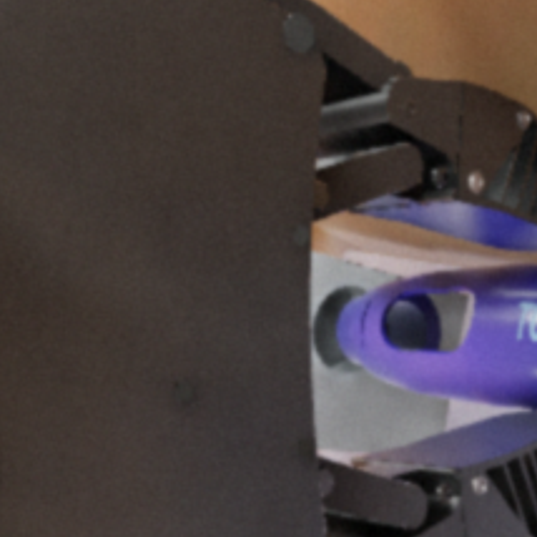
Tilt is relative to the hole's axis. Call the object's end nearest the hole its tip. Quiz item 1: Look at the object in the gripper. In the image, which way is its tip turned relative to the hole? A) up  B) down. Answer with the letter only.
B
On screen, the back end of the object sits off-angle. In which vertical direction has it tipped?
Up
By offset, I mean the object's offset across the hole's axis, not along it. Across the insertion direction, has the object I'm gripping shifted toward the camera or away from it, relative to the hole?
It has shifted away from the camera.
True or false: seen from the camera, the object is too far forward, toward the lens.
False
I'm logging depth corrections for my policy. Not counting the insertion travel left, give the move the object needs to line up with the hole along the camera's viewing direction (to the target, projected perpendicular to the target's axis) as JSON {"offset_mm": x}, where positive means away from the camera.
{"offset_mm": -5.5}
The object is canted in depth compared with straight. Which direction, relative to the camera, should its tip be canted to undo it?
Toward the camera
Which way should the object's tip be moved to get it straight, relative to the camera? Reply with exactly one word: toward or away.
toward
